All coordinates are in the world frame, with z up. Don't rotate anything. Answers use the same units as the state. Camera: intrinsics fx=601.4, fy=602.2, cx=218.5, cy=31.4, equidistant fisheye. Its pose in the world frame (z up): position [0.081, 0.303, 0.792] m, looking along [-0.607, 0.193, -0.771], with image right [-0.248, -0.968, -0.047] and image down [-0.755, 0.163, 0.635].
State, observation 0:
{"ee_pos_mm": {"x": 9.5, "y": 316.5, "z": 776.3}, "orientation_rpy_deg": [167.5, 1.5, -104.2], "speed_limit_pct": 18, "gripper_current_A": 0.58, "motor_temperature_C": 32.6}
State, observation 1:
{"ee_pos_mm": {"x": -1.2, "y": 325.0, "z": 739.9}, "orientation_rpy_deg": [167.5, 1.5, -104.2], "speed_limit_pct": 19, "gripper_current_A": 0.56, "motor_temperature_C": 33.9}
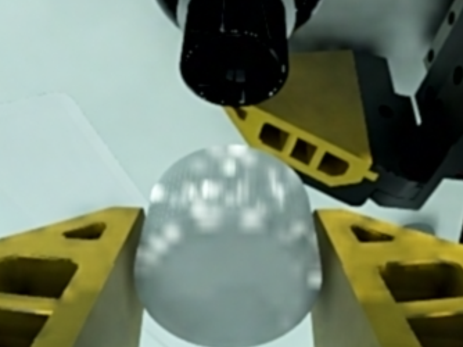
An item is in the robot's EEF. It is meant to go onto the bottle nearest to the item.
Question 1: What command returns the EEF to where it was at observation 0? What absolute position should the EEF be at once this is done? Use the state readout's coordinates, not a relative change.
{"x": 9.5, "y": 316.5, "z": 776.3}
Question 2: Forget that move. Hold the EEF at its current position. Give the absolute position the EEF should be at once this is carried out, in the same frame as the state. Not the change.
{"x": -1.2, "y": 325.0, "z": 739.9}
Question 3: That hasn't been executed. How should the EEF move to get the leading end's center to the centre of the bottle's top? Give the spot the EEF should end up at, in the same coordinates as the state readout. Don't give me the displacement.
{"x": -1.0, "y": 325.3, "z": 703.6}
